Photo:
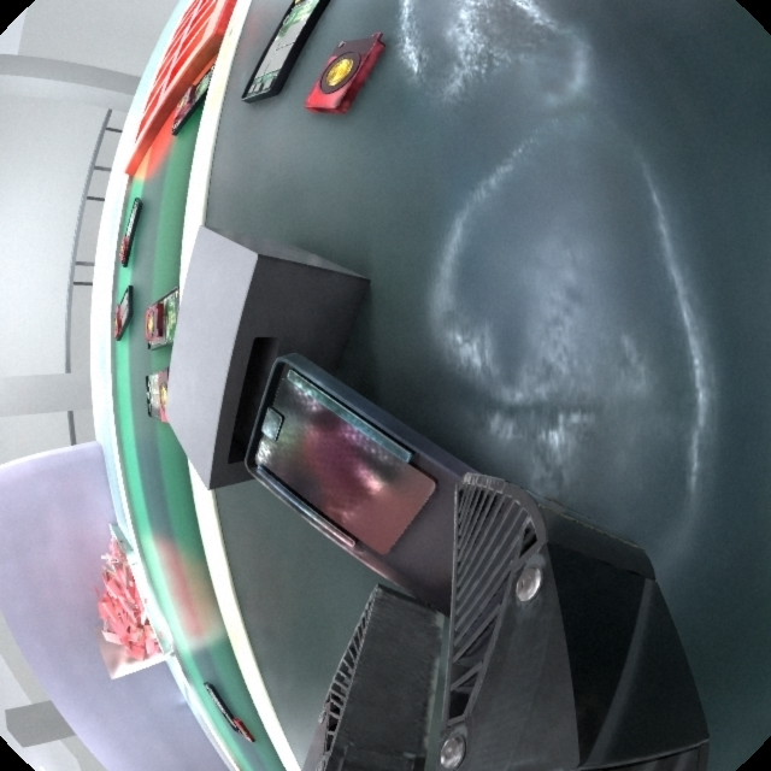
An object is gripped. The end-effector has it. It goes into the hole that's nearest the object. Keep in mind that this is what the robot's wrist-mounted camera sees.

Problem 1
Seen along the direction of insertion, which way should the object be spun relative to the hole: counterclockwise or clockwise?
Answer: It should be spun clockwise.

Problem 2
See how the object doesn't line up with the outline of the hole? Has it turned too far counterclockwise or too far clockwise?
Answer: counterclockwise

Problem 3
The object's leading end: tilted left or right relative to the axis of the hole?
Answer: left

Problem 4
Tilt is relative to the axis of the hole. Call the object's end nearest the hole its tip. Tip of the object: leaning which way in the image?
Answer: Left

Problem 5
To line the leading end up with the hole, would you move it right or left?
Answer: left

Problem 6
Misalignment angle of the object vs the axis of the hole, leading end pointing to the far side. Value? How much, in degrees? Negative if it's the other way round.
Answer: -15

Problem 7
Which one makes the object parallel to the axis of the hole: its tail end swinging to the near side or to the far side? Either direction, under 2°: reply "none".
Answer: near side
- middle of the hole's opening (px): (251, 405)
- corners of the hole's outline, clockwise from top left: (254, 336), (281, 337), (250, 459), (227, 464)
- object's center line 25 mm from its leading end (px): (318, 454)
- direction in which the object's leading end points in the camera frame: [-0.81, -0.53, 0.24]
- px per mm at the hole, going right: 2.8
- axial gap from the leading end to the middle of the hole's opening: 7 mm
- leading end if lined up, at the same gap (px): (260, 416)
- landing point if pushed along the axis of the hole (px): (254, 401)
